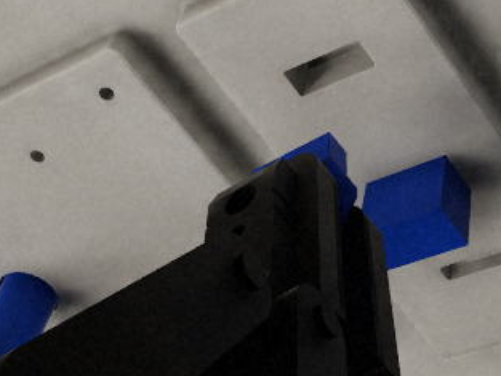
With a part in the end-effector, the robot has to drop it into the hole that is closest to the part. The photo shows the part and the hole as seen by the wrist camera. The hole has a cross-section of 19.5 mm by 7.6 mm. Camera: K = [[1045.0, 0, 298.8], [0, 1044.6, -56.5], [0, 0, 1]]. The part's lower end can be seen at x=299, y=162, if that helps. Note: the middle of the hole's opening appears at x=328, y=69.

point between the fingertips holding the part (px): x=300, y=238
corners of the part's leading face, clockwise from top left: x=252, y=171, x=329, y=131, x=346, y=153, x=270, y=191
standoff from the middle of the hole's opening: 24.5 mm
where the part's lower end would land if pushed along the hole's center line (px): x=319, y=84
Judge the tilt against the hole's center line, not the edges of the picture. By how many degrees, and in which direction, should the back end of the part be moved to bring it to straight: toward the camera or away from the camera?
5°, away from the camera
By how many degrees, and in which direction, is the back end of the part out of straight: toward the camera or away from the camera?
5°, toward the camera
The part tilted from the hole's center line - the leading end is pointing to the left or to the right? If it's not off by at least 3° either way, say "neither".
left
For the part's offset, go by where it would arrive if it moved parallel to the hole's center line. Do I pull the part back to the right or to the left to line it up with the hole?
right
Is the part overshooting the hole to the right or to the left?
left
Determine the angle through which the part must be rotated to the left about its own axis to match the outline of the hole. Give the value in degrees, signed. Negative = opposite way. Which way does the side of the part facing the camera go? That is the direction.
0
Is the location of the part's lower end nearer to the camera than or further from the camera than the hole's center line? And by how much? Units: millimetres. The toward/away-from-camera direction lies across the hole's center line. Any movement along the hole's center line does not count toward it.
further, 4.7 mm
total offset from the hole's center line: 4.9 mm
